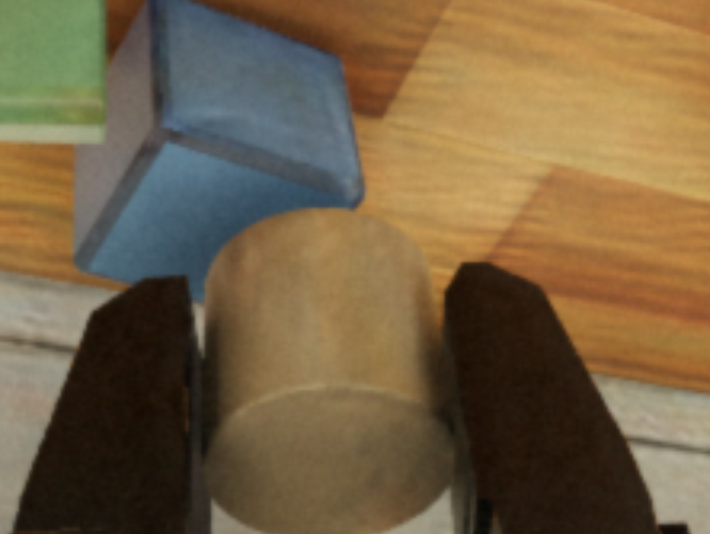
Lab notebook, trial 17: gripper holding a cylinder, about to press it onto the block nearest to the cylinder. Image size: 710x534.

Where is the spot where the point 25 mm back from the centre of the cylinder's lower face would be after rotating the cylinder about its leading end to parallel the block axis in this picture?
(342, 453)
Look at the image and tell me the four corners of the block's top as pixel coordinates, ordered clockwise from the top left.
(157, 127), (370, 194), (270, 325), (71, 275)
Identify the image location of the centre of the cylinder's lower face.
(319, 289)
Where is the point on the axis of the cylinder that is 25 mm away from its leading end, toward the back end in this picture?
(328, 444)
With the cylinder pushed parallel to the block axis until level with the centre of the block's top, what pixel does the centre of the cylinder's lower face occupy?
(311, 233)
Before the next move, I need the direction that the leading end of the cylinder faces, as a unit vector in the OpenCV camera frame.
[-0.05, -0.70, 0.71]
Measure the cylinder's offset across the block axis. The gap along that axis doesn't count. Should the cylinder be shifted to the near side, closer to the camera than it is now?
Yes
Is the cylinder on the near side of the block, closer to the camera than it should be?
No
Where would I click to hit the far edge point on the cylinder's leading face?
(324, 365)
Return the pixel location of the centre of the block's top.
(218, 235)
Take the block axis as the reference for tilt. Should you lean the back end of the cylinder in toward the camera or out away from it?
away
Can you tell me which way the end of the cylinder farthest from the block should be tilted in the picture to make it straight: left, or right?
Right
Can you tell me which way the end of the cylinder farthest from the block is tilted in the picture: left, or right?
Left
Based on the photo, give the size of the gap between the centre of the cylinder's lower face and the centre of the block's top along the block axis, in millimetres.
9.9 mm
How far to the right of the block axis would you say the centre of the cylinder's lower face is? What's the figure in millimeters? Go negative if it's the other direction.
12.2
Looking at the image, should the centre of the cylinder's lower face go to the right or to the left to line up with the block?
left
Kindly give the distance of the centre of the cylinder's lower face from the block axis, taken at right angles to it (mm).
12.3 mm
